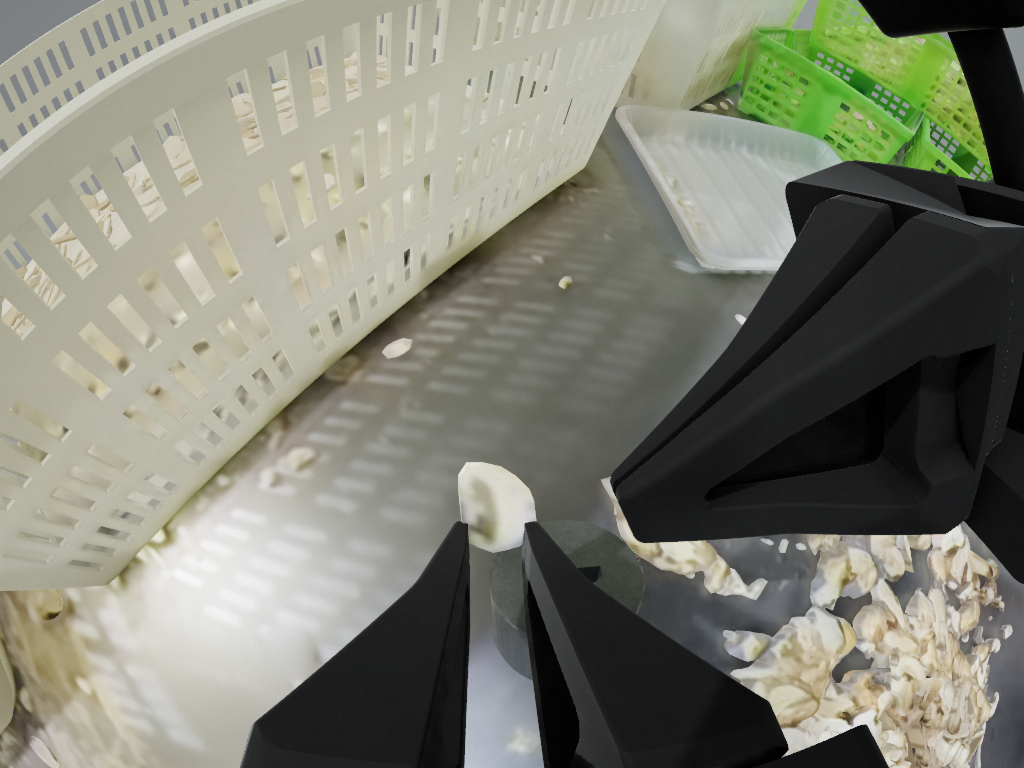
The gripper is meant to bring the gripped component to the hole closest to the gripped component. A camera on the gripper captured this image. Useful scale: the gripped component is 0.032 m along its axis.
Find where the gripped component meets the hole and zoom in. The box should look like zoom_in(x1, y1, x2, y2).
zoom_in(330, 360, 660, 690)
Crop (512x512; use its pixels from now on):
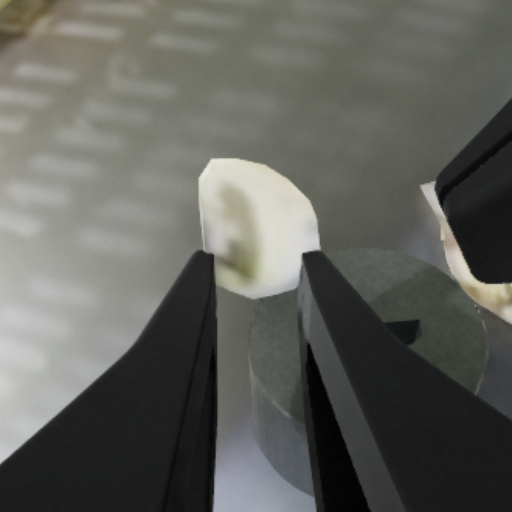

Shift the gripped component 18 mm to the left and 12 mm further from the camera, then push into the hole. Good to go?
Not yet. That move goes the wrong way. Swing the gripped component's back end 7 deg to the right and 3 deg further from the camera, pivoting on its leading end. Shift the gripped component 18 mm to the right and 12 mm further from the camera. Then guide it straight in.

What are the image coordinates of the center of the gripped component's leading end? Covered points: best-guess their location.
[271, 293]

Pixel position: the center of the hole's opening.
[369, 336]

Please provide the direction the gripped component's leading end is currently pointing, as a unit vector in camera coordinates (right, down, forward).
[0.12, 0.82, 0.57]

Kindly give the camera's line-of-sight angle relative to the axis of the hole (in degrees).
34

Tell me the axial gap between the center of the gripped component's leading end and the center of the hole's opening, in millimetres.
30

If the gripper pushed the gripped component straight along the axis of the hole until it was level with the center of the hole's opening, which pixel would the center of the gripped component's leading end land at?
[274, 382]

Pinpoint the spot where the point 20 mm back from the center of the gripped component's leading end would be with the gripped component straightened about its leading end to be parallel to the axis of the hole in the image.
[268, 210]
